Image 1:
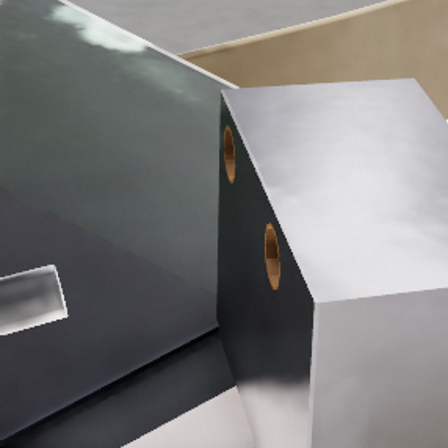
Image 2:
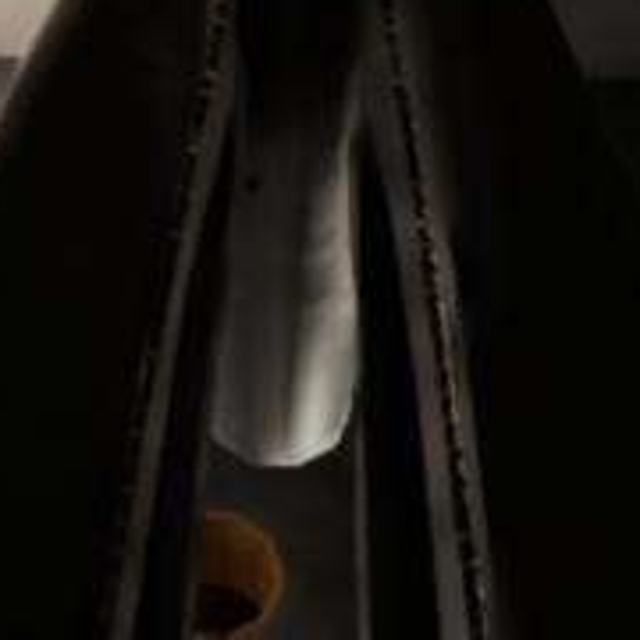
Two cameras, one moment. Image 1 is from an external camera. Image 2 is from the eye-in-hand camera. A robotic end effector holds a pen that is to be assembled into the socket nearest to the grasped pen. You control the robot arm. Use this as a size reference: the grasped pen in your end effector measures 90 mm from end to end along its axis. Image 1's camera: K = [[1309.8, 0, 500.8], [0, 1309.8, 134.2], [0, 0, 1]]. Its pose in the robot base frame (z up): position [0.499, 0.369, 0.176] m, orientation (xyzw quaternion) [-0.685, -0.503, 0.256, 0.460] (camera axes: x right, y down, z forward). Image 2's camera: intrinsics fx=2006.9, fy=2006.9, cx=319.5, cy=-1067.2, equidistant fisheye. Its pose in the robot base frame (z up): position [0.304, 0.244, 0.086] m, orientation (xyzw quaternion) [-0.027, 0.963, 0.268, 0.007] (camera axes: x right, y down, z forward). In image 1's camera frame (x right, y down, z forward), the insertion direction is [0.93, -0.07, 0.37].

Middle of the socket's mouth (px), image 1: (272, 256)

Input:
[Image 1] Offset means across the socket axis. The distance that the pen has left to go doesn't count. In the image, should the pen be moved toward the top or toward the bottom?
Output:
Top

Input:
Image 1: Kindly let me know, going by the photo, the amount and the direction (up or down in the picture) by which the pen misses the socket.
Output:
Down, 2.0 mm

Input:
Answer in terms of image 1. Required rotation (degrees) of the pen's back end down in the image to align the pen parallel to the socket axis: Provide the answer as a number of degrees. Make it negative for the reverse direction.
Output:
-10

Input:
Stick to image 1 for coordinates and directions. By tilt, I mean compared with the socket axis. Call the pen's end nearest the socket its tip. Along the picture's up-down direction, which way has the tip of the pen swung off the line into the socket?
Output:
Upward
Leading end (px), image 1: (60, 290)

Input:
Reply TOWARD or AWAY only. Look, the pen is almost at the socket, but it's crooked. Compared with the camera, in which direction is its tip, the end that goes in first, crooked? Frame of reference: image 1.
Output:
TOWARD

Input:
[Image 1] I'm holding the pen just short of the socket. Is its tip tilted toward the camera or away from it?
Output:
Toward the camera.
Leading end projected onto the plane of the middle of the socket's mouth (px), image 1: (266, 268)
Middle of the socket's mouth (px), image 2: (207, 576)
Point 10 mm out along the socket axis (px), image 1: (215, 262)
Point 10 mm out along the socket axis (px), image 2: (207, 551)

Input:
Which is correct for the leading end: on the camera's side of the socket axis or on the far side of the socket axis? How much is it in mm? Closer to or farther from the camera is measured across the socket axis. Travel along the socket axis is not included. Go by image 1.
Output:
Far side, 6.2 mm

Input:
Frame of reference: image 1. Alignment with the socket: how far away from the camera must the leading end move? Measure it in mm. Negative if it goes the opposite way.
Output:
-6.2
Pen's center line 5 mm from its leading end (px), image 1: (30, 298)
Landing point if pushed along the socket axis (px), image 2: (262, 522)
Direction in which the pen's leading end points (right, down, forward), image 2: [-0.04, 0.94, 0.34]
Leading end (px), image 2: (276, 407)
